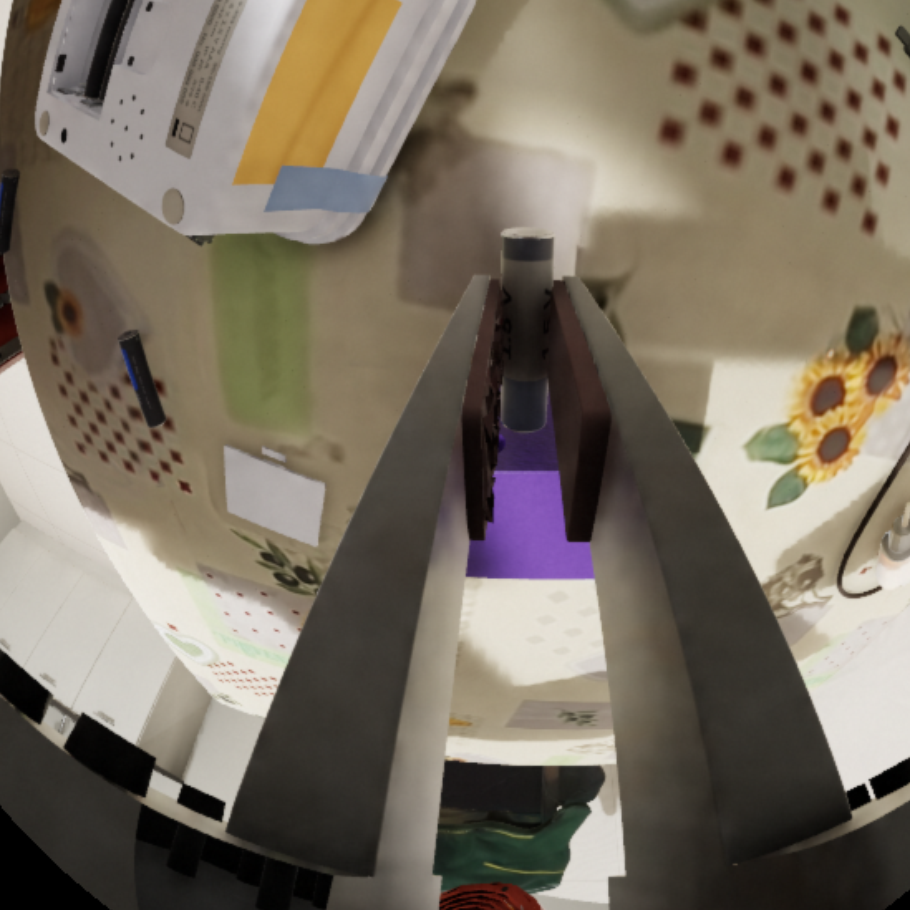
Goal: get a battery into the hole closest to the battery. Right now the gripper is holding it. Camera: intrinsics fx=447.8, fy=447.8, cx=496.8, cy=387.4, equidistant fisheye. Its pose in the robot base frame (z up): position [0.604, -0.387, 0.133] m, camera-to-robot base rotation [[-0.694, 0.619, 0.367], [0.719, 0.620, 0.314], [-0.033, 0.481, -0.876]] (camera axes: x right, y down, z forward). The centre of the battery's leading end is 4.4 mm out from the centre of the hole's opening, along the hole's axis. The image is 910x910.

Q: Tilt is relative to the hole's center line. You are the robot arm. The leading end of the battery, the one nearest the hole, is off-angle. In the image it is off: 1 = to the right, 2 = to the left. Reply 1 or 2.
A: 2
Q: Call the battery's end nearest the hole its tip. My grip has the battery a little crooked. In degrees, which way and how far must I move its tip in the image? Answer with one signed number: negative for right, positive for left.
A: -5°
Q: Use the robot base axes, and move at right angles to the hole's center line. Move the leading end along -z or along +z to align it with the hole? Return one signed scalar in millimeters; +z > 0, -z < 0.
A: 0.0
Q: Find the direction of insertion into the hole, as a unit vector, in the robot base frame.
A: [0.65, 0.76, 0.00]
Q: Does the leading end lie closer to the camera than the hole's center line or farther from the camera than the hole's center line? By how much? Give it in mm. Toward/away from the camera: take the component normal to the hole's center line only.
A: 0.8 mm closer
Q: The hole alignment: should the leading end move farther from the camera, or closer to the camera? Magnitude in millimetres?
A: 0.8 mm farther
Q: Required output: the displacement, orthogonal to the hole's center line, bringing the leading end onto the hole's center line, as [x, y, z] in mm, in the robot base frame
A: [7.6, -6.5, 0.0]
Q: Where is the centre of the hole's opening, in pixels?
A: (482, 444)
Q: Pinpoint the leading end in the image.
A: (523, 426)
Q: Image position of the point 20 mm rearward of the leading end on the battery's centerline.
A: (525, 345)
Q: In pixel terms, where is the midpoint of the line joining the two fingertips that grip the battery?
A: (525, 321)
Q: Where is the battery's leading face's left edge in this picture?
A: (501, 426)
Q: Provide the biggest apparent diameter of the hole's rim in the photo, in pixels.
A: 46
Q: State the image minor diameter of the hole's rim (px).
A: 27
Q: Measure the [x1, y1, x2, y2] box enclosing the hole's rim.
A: [460, 431, 505, 458]
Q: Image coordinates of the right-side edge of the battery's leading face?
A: (545, 425)
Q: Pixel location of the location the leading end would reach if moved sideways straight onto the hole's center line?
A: (480, 428)
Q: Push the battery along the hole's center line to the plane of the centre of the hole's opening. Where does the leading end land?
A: (524, 441)
